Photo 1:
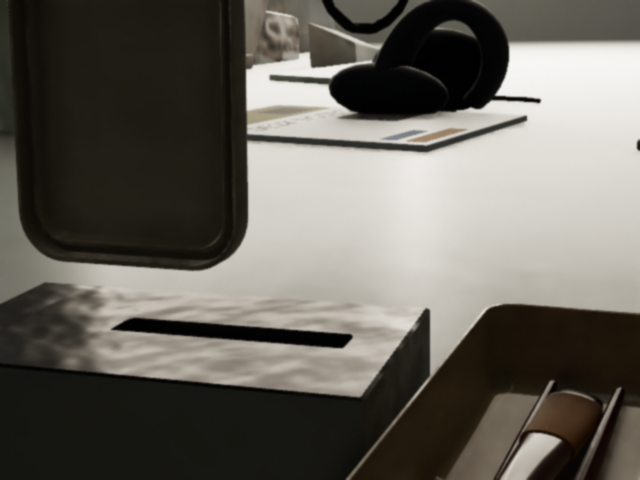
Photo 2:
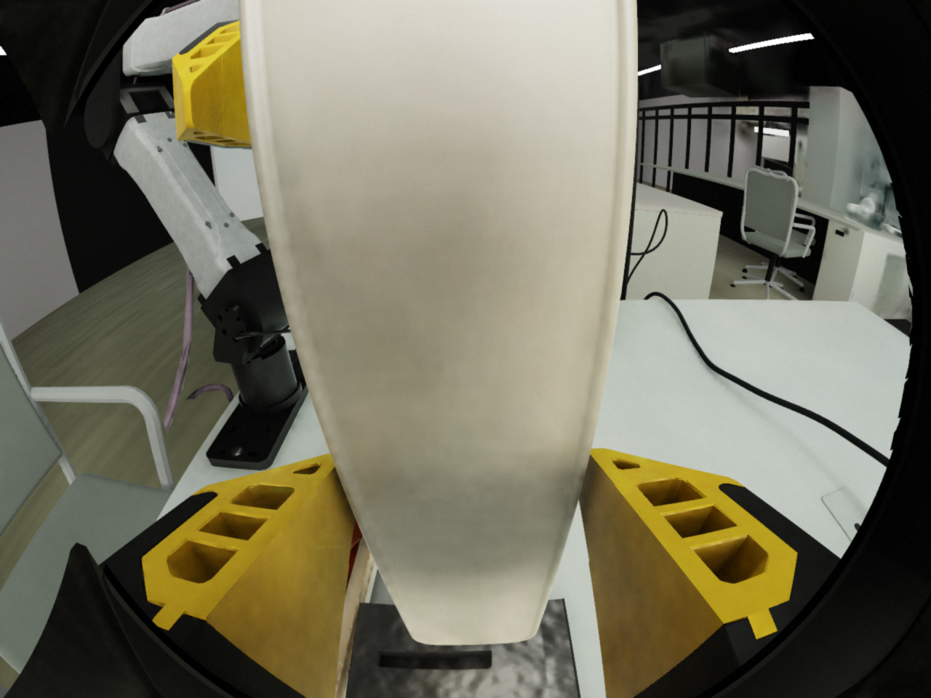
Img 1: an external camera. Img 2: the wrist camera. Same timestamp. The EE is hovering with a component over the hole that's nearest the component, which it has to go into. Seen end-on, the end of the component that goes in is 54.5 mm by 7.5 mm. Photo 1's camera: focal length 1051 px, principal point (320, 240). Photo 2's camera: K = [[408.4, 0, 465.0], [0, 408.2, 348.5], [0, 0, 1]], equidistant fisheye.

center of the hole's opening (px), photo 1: (230, 332)
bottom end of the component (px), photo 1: (134, 263)
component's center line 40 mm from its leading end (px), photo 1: (128, 86)
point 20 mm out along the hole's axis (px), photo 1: (226, 247)
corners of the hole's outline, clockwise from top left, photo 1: (109, 329), (129, 317), (355, 334), (343, 348)
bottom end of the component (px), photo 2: (474, 638)
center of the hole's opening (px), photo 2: (432, 660)
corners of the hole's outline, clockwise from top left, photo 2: (375, 648), (491, 650), (492, 668), (373, 666)
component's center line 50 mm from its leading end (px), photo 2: (471, 599)
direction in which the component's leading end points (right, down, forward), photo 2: [0.04, 0.84, 0.54]
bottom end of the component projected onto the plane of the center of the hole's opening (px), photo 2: (474, 649)
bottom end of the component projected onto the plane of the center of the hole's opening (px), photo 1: (139, 333)
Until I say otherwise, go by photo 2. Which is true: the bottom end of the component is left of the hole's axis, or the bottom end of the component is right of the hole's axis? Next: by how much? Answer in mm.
right, 21.1 mm
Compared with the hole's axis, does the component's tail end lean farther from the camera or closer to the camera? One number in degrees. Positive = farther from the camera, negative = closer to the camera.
-3
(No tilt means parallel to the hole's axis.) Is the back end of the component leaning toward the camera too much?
Yes
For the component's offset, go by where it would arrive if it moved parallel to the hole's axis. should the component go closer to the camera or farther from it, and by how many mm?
closer to the camera, 2.2 mm
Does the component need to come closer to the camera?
Yes.
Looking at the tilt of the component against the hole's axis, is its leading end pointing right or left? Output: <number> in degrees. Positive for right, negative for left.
+1
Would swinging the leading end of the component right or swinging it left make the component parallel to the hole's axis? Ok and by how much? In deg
left, 1°
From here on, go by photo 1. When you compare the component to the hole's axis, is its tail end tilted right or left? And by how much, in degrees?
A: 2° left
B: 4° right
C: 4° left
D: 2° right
D
